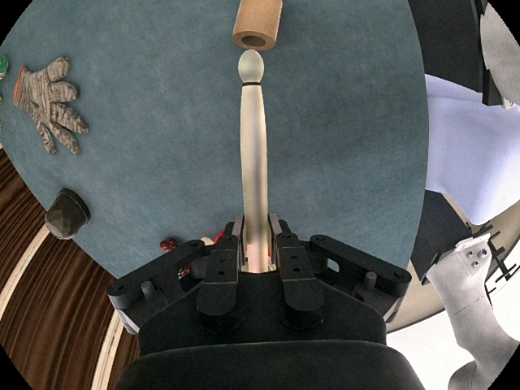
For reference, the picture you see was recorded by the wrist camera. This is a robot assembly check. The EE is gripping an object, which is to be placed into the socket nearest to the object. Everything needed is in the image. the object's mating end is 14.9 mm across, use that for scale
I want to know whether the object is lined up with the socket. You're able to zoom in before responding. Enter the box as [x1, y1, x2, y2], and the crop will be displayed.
[190, 0, 340, 150]
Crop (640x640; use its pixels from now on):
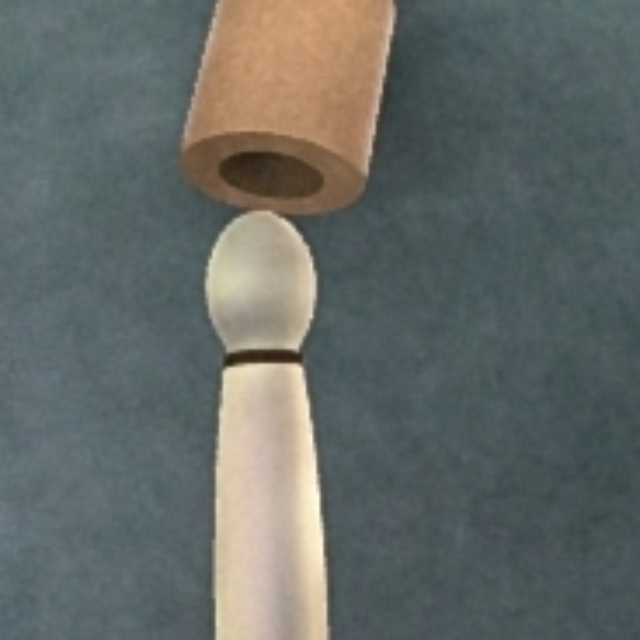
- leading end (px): (258, 212)
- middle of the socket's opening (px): (271, 176)
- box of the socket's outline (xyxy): [217, 151, 324, 198]
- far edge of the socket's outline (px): (266, 197)
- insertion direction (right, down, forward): [0.15, -0.96, -0.24]
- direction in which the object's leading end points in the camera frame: [-0.03, -0.91, -0.41]
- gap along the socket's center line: 12.2 mm
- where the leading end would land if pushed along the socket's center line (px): (272, 143)
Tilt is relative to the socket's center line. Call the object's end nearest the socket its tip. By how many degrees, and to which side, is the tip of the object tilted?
11.2° to the left
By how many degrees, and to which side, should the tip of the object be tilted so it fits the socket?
11.2° to the right
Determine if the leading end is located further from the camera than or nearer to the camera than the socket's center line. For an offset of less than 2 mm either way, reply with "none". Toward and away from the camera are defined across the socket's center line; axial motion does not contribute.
nearer
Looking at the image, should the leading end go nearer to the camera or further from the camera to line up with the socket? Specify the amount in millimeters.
10.9 mm further
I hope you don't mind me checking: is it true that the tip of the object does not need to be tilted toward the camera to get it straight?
Yes
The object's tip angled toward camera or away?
toward
